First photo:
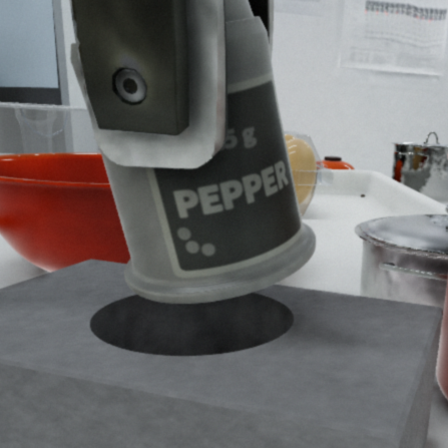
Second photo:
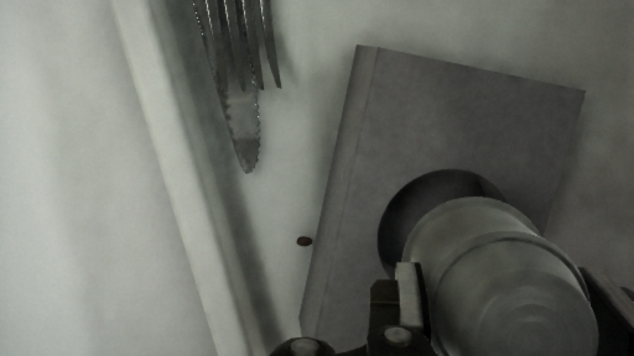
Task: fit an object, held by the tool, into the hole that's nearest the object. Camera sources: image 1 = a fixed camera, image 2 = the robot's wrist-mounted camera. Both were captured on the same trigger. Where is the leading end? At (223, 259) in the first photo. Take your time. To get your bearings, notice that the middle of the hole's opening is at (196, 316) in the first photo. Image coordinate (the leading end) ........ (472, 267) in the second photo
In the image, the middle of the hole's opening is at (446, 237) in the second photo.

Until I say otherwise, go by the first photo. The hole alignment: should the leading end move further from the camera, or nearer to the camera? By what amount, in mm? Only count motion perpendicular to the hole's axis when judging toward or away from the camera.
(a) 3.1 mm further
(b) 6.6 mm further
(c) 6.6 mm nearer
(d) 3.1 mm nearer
d

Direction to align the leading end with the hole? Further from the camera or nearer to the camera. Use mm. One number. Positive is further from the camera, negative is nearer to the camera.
-3.1

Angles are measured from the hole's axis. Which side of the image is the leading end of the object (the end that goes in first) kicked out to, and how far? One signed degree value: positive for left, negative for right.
-12°

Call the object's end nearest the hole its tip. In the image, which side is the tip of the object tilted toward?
Right

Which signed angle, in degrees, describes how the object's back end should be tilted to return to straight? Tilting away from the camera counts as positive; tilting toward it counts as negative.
+8°

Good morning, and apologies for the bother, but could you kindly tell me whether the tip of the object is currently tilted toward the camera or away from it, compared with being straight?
Away
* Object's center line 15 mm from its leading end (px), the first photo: (209, 201)
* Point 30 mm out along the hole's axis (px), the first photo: (192, 193)
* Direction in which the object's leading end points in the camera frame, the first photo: [0.12, 0.86, 0.49]
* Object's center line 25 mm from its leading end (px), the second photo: (488, 286)
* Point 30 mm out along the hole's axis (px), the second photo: (477, 270)
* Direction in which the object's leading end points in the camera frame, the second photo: [0.09, -0.07, 0.99]
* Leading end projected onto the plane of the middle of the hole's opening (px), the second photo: (459, 252)
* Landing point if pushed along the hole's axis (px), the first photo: (224, 311)

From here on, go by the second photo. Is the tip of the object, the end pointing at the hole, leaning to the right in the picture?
Yes

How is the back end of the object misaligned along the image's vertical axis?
Tilted up

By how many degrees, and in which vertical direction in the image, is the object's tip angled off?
9° down
